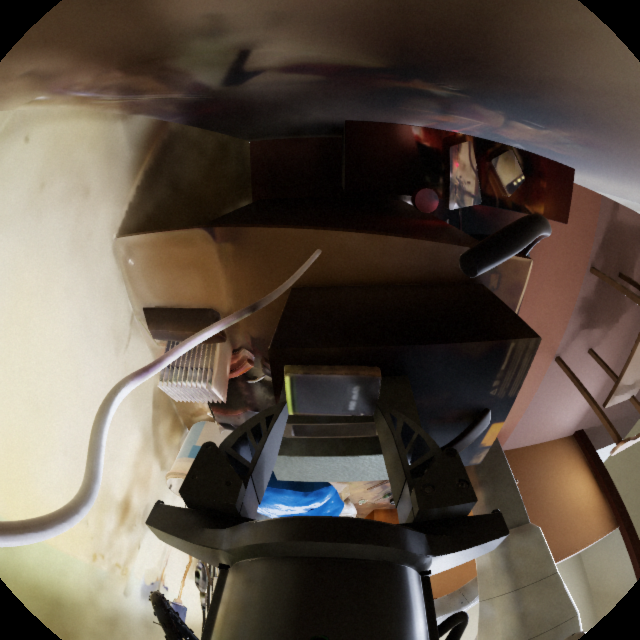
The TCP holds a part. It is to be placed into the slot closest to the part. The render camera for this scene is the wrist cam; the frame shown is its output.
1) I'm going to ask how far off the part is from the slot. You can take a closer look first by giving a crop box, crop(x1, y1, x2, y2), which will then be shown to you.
crop(290, 320, 450, 480)
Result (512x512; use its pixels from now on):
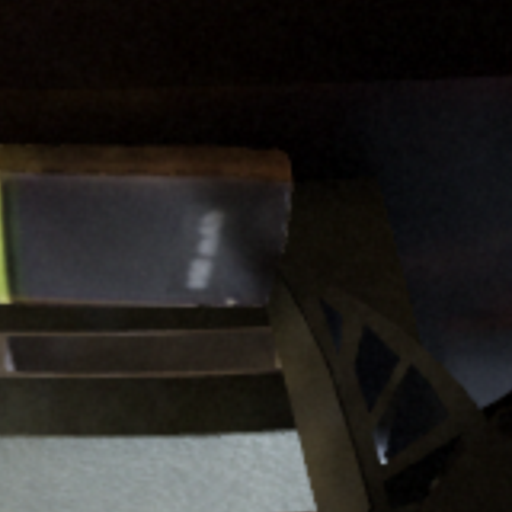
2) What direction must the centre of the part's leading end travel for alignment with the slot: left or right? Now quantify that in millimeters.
Right, 0.4 mm
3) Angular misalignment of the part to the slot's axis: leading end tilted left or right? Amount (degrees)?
Left, 1°
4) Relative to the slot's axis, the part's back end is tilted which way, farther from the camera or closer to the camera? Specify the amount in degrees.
Closer, 1°
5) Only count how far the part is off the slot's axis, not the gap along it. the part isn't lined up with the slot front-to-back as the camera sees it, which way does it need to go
back, away from the camera
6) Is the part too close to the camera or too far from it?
Too close
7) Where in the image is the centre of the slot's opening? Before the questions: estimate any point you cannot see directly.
(142,353)
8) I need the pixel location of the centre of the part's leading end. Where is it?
(135,299)
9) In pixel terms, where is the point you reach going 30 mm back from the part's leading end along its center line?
(129,192)
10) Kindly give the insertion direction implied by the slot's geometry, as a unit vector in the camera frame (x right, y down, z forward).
[0.08, 0.87, 0.49]
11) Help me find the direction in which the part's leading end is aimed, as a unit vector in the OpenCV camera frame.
[0.06, 0.86, 0.51]
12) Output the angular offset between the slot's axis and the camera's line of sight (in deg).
38°
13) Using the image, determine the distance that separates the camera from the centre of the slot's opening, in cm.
20.3 cm
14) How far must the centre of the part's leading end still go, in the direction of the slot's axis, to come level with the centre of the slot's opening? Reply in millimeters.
20.7 mm
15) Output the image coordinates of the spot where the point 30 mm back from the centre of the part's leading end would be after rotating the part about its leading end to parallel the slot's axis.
(126,190)
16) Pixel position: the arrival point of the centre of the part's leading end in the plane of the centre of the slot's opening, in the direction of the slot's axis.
(140,360)
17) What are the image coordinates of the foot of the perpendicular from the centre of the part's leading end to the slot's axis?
(137,292)
